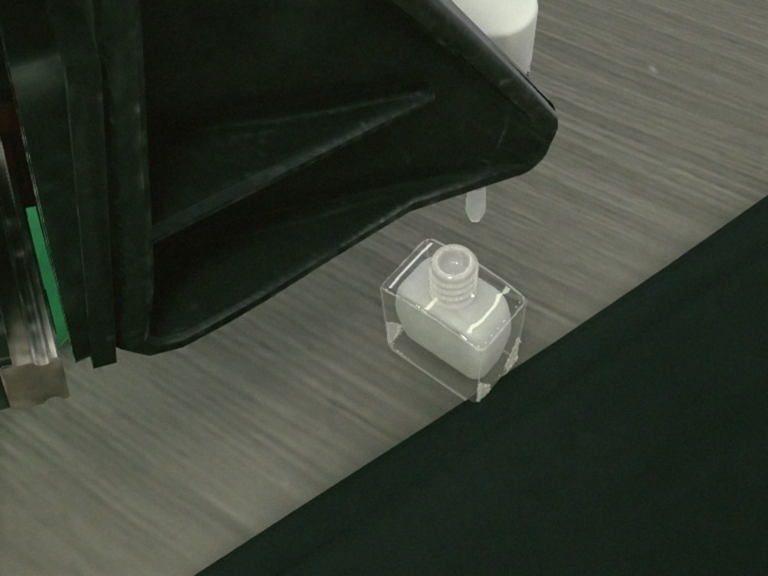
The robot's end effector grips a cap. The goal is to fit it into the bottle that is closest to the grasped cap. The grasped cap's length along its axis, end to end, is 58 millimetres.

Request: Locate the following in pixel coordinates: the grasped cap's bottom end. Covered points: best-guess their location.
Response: (474, 218)
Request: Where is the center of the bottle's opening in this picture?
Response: (453, 260)
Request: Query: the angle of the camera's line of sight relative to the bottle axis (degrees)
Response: 35.5
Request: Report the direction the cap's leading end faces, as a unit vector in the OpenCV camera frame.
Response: [0.04, 0.55, 0.84]
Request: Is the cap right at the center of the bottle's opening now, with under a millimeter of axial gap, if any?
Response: no
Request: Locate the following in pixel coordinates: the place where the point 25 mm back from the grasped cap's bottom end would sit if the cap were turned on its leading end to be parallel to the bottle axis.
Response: (478, 138)
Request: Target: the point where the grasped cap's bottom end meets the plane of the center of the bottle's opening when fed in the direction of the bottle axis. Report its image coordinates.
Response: (472, 266)
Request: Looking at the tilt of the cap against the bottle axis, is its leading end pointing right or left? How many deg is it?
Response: 0.6° left
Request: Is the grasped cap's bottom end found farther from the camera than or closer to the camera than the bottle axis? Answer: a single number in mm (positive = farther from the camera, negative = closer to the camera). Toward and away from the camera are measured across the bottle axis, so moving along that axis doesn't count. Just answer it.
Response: -1.6
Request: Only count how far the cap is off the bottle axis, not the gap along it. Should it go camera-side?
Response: No.
